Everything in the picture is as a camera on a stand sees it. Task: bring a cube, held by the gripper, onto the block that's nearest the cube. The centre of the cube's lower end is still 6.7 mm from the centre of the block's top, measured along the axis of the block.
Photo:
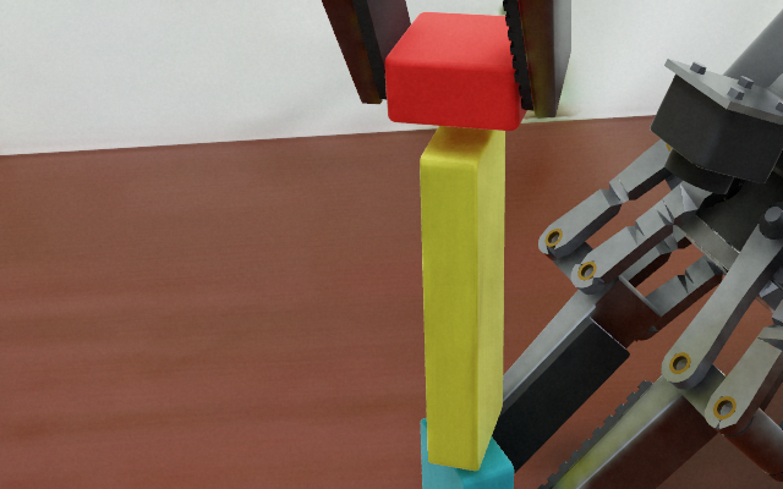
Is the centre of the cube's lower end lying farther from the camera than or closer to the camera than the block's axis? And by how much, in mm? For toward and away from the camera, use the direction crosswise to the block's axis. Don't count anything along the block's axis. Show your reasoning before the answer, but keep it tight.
Leading end at (467, 100), block at (463, 131)
Gap along the axis ≈ 6.7 mm
Pushed straight on, it lands at (468, 127)
Its miss has a component of 4.6 px farther from the camera
Scale that way ≈ 1.99 px/mm
Offset = 4.6 / 1.99 = 2.3 mm
So: farther, 2.3 mm
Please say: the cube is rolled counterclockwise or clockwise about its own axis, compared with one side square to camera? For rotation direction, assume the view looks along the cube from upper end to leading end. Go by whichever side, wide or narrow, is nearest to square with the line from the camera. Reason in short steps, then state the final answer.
Across its leading end, its midline runs from (404, 95) to (532, 104)
Square to the camera, that would run from (402, 103) to (533, 97)
So it's rolled about 15° clockwise
So: clockwise
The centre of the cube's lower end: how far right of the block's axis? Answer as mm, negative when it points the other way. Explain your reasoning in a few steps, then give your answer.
Leading end at (467, 100), block at (463, 131)
Gap along the axis ≈ 6.7 mm
Pushed straight on, it lands at (468, 127)
Its miss has a component of 4.5 px right
Scale that way ≈ 4.4 px/mm
Offset = 4.5 / 4.4 = 1.0 mm
So: 1.0
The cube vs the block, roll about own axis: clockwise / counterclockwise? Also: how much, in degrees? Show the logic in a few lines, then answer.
Across its leading end, its midline runs from (404, 95) to (532, 104)
Matched to the block, that would run from (404, 95) to (532, 104)
So it's rolled about 0°
So: 0°
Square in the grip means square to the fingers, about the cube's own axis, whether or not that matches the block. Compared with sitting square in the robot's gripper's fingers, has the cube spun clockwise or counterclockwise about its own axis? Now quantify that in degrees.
0°
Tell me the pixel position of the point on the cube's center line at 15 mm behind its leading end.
(465, 38)
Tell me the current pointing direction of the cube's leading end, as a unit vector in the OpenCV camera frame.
[0.06, 0.86, 0.51]
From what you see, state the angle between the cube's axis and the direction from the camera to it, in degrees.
65°
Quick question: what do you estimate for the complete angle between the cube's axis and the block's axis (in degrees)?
1°
